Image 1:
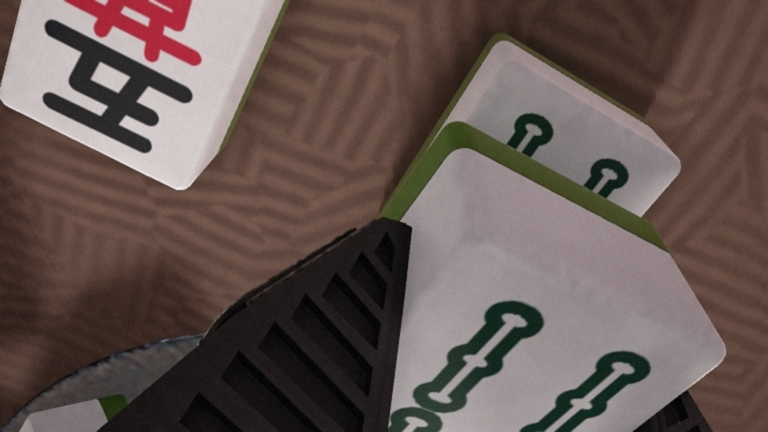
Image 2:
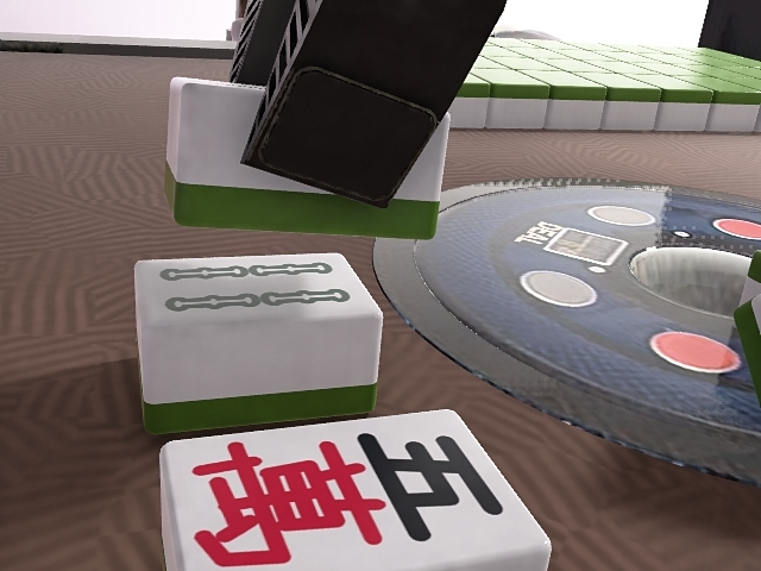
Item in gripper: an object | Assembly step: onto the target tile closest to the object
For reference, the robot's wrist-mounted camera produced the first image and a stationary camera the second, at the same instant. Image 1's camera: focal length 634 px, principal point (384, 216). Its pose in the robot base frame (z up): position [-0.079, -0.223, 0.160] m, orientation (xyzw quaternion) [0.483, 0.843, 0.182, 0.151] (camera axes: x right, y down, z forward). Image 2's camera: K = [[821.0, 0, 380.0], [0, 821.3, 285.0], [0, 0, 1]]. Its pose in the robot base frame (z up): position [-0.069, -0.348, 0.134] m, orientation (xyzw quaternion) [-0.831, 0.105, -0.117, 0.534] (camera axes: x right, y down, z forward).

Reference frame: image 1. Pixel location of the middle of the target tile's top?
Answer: (513, 229)
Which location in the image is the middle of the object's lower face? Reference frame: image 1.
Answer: (457, 290)
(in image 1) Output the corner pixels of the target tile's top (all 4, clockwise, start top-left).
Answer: (509, 56), (690, 166), (517, 364), (359, 283)
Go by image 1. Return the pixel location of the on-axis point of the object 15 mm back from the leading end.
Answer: (470, 365)
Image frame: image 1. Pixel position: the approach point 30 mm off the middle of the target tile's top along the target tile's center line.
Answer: (536, 333)
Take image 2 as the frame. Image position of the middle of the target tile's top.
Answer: (254, 284)
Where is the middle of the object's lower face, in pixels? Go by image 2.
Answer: (293, 217)
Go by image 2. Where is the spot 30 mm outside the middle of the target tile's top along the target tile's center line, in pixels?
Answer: (257, 150)
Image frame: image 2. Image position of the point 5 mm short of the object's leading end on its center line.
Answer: (295, 193)
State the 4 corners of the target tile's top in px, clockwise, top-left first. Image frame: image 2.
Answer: (133, 257), (342, 250), (387, 313), (140, 328)
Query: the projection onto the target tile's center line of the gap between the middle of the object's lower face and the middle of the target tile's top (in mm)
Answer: 18 mm
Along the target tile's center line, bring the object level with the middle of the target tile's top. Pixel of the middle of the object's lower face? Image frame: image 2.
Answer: (290, 298)
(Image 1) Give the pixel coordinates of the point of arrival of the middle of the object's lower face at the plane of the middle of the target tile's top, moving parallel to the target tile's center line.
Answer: (455, 233)
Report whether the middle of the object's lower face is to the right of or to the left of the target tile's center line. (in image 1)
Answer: left
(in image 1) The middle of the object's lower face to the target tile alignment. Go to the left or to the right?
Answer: right
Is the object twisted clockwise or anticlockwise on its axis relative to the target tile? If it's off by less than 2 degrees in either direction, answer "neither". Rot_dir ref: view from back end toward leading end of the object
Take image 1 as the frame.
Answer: neither
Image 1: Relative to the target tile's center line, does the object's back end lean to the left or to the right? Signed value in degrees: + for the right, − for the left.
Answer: 4
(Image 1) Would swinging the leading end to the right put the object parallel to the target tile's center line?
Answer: yes
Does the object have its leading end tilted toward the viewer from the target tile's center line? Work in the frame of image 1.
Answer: yes
